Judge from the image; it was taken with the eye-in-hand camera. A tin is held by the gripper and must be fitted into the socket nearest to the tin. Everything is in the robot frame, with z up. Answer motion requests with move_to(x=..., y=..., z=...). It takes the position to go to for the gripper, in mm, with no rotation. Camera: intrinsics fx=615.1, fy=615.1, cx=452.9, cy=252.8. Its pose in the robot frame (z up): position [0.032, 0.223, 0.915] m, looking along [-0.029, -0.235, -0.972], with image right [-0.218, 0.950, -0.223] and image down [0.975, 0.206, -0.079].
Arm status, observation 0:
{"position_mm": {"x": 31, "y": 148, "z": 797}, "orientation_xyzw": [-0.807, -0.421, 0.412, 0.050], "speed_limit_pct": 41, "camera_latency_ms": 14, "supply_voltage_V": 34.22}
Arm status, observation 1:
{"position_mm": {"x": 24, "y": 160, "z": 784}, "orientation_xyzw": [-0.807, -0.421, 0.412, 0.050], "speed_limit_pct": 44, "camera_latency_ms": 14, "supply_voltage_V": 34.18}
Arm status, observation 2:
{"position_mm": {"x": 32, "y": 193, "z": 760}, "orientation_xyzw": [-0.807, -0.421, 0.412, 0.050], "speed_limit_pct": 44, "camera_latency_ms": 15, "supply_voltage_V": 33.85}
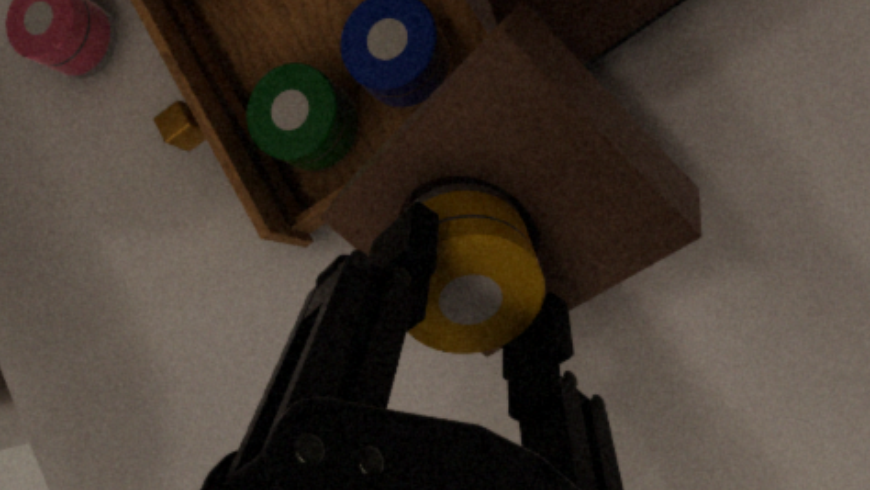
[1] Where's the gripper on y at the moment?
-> 193
